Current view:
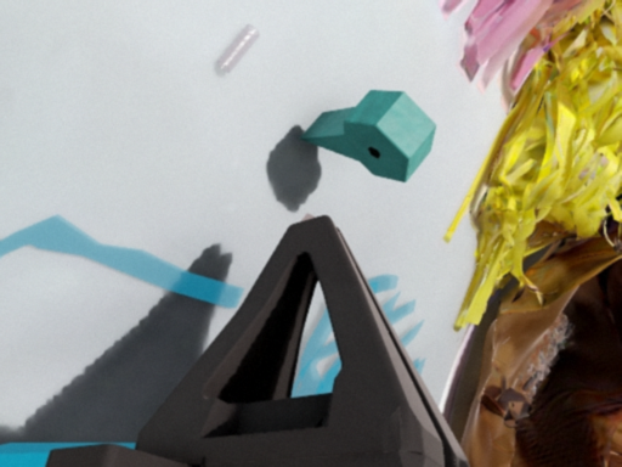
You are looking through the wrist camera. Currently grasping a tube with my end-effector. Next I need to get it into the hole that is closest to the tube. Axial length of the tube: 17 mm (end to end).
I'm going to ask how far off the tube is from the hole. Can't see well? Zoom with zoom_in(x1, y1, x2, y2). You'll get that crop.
zoom_in(290, 110, 430, 250)
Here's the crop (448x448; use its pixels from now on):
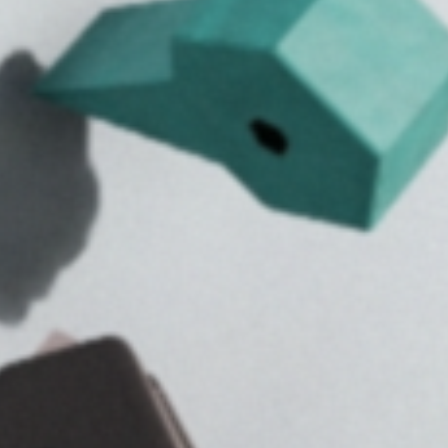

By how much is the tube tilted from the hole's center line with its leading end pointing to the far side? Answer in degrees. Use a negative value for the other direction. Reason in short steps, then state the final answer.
Leading end at [67, 342]
10 mm back along its center line: [19, 421]
If it were straight, that would be at [6, 414]
The difference has a component of 1.5 px to the near side
At about 2.25 px/mm, that's 1.5 / 2.25 = 0.7 mm
Its back end leans asin(0.7 / 10) = 4° that way, so its leading end points to the far side
Answer: 4

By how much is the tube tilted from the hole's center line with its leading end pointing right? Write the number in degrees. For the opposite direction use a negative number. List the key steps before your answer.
Leading end at [67, 342]
10 mm back along its center line: [19, 421]
If it were straight, that would be at [6, 414]
The difference has a component of 14.7 px right
At about 9.83 px/mm, that's 14.7 / 9.83 = 1.5 mm
Its back end leans asin(1.5 / 10) = 9° that way, so its leading end points left
Answer: -9
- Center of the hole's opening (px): [270, 137]
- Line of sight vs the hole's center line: 63°
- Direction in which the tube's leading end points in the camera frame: [0.48, -0.82, 0.32]
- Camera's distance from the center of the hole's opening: 17.1 cm
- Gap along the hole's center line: 33.0 mm
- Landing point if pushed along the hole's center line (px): [253, 122]
